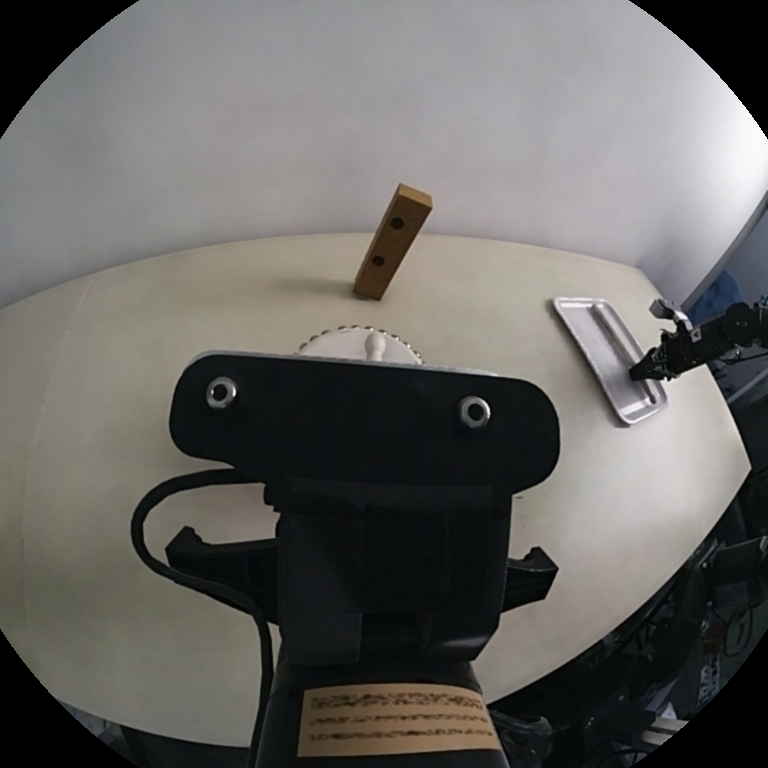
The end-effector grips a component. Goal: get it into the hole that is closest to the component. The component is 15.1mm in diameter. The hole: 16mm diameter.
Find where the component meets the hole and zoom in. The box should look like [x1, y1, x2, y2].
[270, 160, 510, 400]
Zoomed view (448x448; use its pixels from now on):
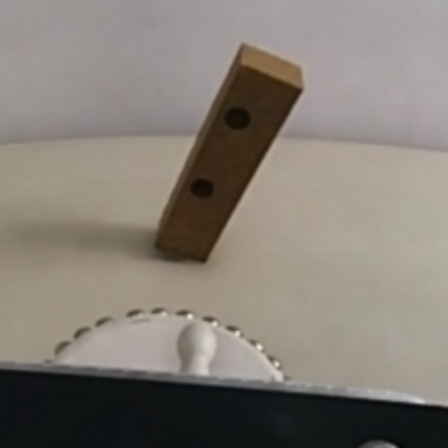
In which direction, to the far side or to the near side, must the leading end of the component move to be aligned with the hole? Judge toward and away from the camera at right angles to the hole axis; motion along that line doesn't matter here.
Far side
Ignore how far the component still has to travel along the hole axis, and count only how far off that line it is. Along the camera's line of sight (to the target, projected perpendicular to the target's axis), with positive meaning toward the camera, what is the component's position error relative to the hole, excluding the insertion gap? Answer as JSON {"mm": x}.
{"mm": 6}
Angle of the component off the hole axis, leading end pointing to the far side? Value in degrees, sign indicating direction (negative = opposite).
-12
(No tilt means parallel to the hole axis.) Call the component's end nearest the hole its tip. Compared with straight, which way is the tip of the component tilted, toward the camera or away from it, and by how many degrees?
Toward the camera, 12°
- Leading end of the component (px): [197, 324]
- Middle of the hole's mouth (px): [237, 118]
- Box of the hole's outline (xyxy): [224, 107, 250, 129]
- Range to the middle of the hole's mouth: 37.5 cm
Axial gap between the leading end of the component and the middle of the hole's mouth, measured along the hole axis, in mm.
Can't tell exactly at this size: about 155 to 193 mm. A closer look would settle it.
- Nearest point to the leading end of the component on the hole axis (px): [222, 336]
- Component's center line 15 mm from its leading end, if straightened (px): [194, 354]
